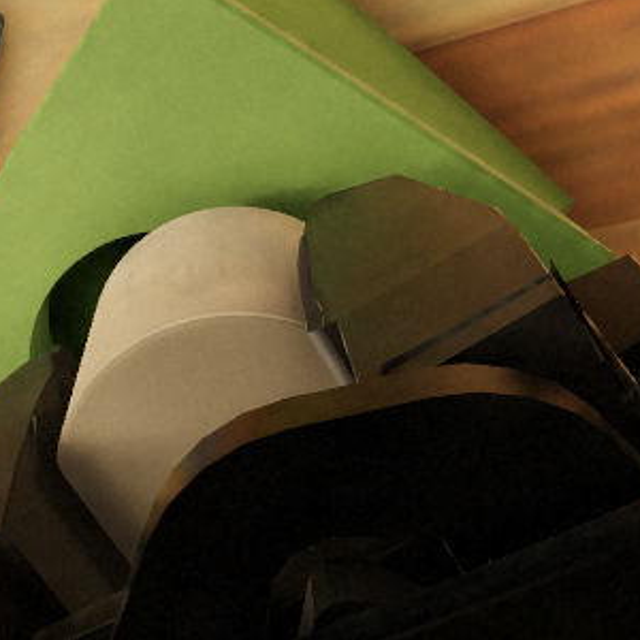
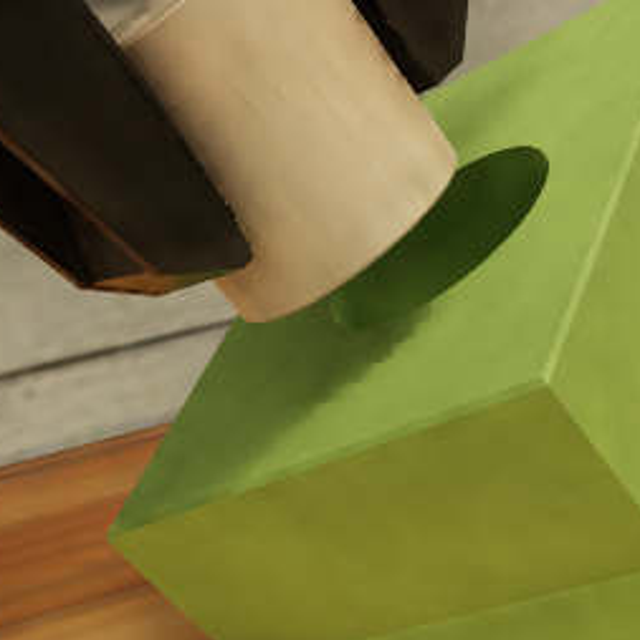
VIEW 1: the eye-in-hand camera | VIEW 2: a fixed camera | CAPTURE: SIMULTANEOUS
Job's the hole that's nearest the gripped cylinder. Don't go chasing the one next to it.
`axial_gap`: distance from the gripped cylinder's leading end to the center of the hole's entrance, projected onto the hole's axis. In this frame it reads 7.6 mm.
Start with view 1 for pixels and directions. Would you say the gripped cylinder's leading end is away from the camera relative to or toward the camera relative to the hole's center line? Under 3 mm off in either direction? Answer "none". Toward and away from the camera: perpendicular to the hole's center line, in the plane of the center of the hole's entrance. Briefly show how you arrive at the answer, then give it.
View 1: leading end at (236,342), hole at (166,365)
View 2: leading end at (349,236), hole at (436,235)
Let g be the gap along the axis, d the offset away from view 1's camera, and s the offset to the right in view 1
s ≈ 7.1 mm
In view 1 it looks -2.8 mm out along the axis: 0.33 g + 0.94 d - 0.08 s = -2.8
In view 2 it looks 5.6 mm out along the axis: 0.94 g + 0.34 d + 0.02 s = 5.6
Solving: g = 7.6 mm, d = -5.1 mm
=> Toward
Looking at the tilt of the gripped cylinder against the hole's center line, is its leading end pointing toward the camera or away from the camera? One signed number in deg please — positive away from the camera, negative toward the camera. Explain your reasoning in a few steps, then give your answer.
If it were straight, the gripped cylinder would be seen about 18° from end-on
It's seen about 22° from end-on
Its rear end leans 22 - 18 = 4° away from the camera, so its leading end points toward the camera
=> -4
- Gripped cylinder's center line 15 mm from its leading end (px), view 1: (236,406)
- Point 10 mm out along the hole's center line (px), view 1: (163,398)
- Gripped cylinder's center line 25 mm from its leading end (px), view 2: (195,32)
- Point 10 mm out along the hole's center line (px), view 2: (382,164)
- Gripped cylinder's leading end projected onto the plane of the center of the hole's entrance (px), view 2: (391,290)
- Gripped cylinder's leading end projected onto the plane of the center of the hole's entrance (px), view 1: (234,319)
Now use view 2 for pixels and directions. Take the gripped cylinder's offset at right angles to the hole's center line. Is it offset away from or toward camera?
Toward
